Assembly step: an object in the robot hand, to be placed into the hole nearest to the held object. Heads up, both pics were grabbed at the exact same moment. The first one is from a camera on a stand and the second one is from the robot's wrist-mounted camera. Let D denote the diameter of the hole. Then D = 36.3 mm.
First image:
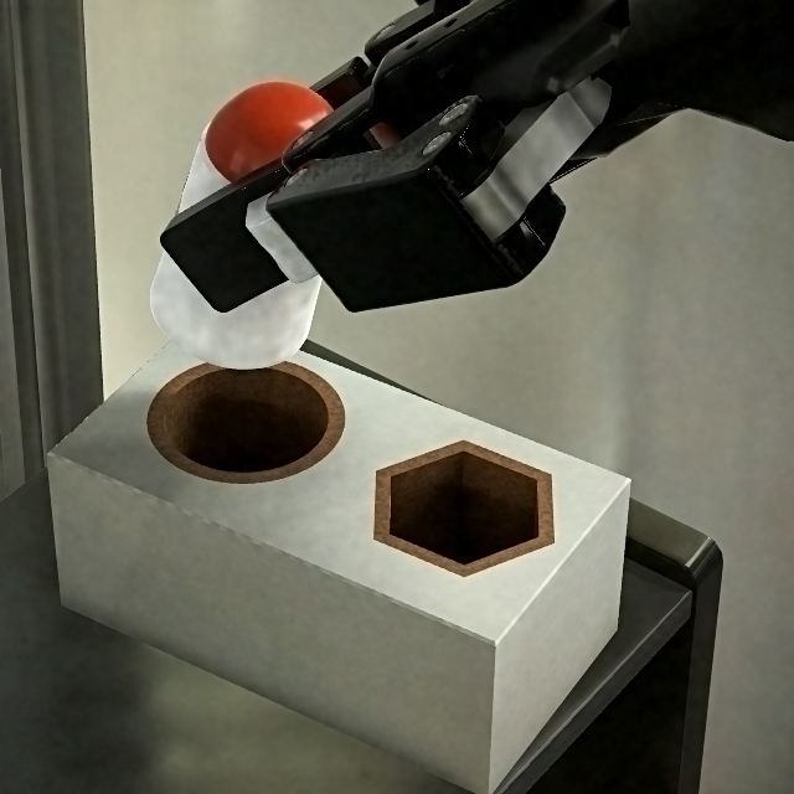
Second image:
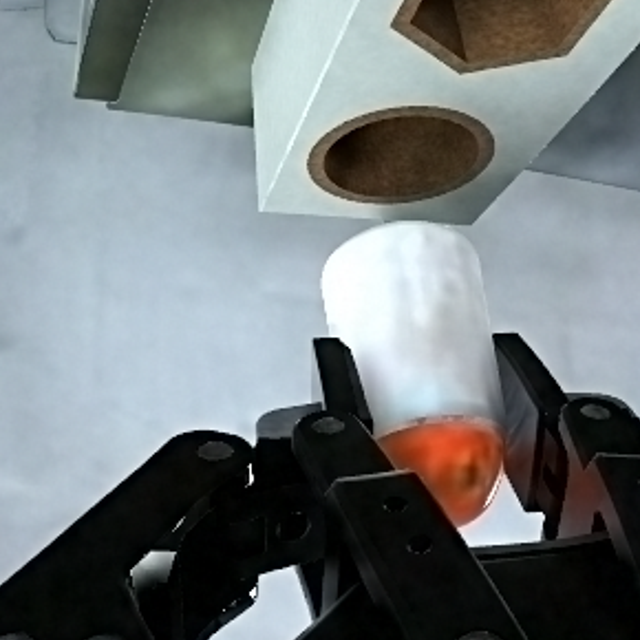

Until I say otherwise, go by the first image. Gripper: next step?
Tilt the object's rear end 14 degrees left and 6 degrees to the far side, pivoting on its leading end. Move the object 3 mm right and 4 mm to the near side. Then slide it straight in.
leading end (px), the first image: (228,316)
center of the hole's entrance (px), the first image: (246,418)
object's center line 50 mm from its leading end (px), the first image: (280,140)
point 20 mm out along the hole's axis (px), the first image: (243,347)
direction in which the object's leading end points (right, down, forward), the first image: [-0.26, 0.69, 0.67]
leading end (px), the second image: (399,268)
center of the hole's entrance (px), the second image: (401,159)
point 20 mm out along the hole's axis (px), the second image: (412,238)
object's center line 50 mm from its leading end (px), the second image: (431,476)
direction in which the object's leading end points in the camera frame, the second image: [-0.01, -0.79, 0.61]
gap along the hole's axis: 25 mm
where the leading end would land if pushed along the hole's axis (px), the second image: (387,170)
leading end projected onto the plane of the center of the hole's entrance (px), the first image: (231,406)

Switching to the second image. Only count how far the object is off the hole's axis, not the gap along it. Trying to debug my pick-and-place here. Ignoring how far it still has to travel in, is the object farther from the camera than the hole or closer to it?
Farther

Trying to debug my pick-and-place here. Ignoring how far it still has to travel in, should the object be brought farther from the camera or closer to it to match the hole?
Closer
